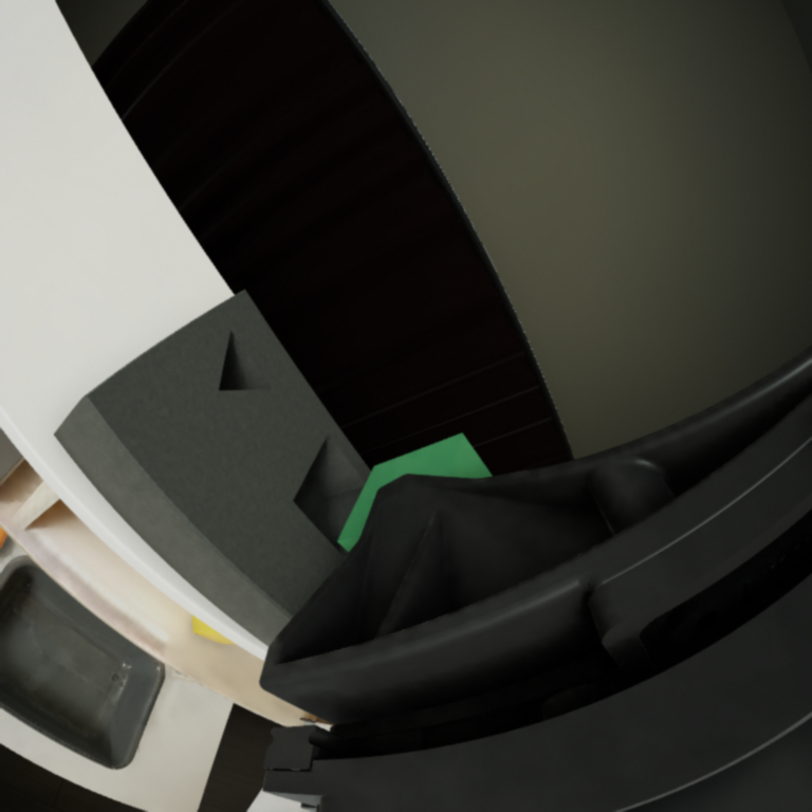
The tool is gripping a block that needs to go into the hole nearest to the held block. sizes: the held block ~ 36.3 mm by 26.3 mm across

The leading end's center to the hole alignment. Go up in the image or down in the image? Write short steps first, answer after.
Leading end at (379, 524), hole at (334, 492)
Gap along the axis ≈ 17.0 mm
Pushed straight in, it lands at (342, 534)
Its miss has a component of 42.5 px down in the image
Scale that way ≈ 2.6 px/mm
Offset = 42.5 / 2.6 = 16.3 mm
Final answer: up
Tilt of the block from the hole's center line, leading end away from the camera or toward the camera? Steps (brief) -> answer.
Leading end at (379, 524)
10 mm back along its center line: (401, 519)
If it were straight, that would be at (403, 518)
The difference has a component of 2.3 px toward the camera
At about 1.34 px/mm, that's 2.3 / 1.34 = 1.7 mm
Its tail end leans asin(1.7 / 10) = 10° that way, so its leading end points away from the camera
Final answer: away
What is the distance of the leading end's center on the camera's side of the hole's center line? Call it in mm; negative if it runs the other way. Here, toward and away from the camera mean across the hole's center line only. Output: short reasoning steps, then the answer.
Leading end at (379, 524), hole at (334, 492)
Gap along the axis ≈ 17.0 mm
Pushed straight in, it lands at (342, 534)
Its miss has a component of 4.3 px toward the camera
Scale that way ≈ 1.52 px/mm
Offset = 4.3 / 1.52 = 2.8 mm
Final answer: 2.8
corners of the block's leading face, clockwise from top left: (373, 465), (413, 511), (386, 586), (336, 541)
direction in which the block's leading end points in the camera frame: [-0.78, 0.36, 0.52]
